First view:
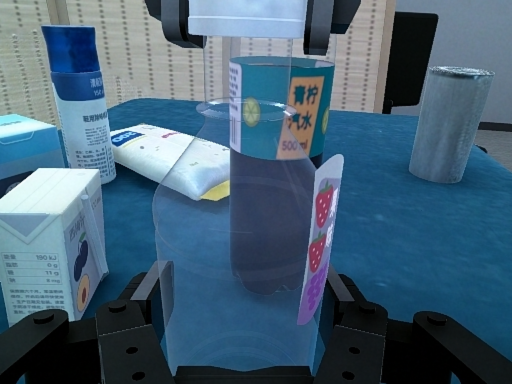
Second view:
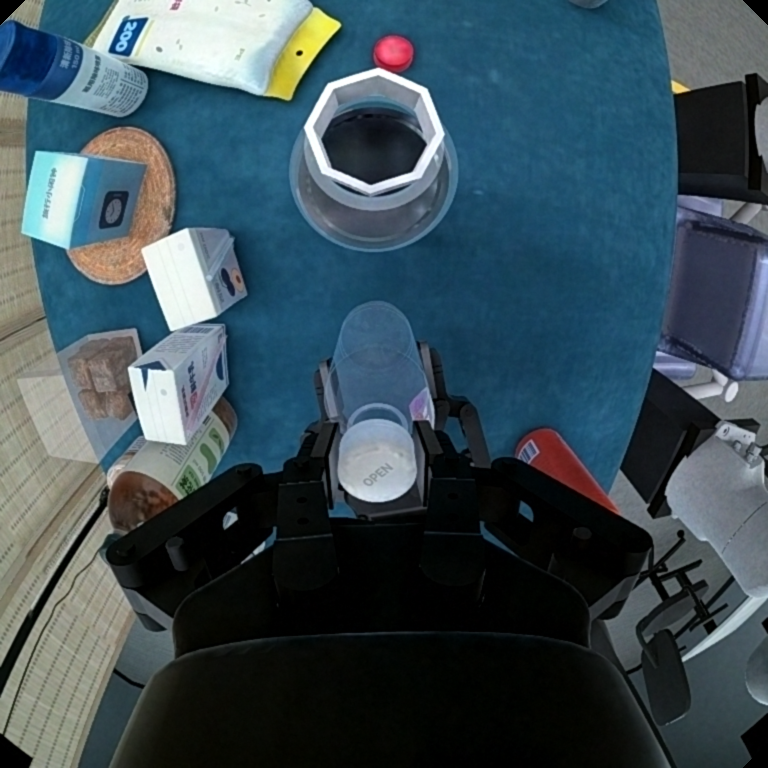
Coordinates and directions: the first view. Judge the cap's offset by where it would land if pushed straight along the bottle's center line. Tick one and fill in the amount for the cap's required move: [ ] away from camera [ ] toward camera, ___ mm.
Toward camera, 2.5 mm
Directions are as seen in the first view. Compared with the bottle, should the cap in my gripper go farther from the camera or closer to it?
It should go closer to the camera.
